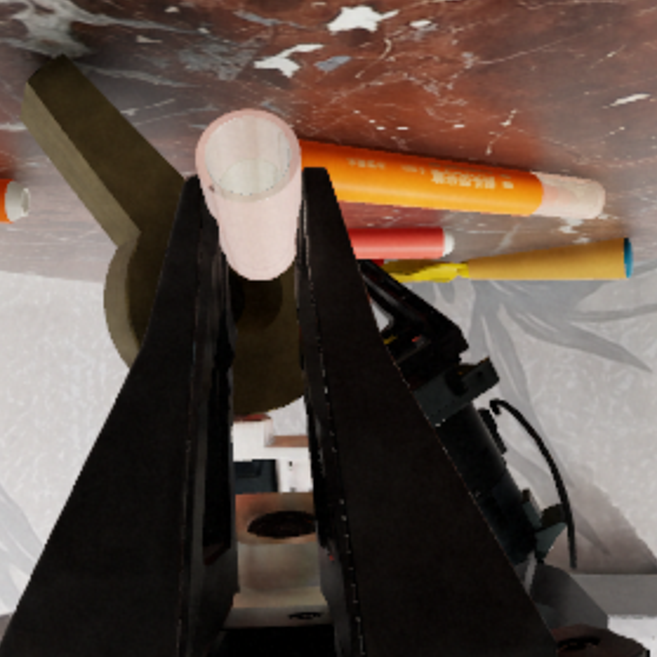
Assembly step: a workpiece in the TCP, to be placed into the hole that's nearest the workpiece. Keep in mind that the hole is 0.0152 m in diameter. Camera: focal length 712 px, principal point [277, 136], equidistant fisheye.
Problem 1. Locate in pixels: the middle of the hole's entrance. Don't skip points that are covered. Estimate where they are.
[246, 294]

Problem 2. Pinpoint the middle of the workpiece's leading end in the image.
[260, 242]

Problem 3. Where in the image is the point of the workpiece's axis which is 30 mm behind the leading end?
[249, 172]

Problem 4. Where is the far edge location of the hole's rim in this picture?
[282, 285]

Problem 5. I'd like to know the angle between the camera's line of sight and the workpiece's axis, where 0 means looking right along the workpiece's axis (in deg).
19.7°

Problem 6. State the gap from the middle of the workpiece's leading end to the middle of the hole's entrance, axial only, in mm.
9.3 mm

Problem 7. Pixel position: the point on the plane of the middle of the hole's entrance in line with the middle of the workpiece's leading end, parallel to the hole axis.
[242, 248]

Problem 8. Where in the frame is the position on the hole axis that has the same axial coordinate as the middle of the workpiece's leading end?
[264, 291]

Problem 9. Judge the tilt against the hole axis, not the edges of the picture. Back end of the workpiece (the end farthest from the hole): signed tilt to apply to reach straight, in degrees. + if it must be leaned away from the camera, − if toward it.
20.8°

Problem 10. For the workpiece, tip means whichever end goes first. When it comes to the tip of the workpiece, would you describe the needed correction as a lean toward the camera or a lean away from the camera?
Toward

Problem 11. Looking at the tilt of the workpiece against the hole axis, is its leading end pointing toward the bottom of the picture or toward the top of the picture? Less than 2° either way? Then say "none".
down

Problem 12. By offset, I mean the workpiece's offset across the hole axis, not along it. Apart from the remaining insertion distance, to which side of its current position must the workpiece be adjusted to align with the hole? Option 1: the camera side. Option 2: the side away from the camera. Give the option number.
1

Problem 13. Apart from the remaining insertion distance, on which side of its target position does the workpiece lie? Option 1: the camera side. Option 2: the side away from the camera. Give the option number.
2

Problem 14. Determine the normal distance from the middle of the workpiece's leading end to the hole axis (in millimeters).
9.0 mm
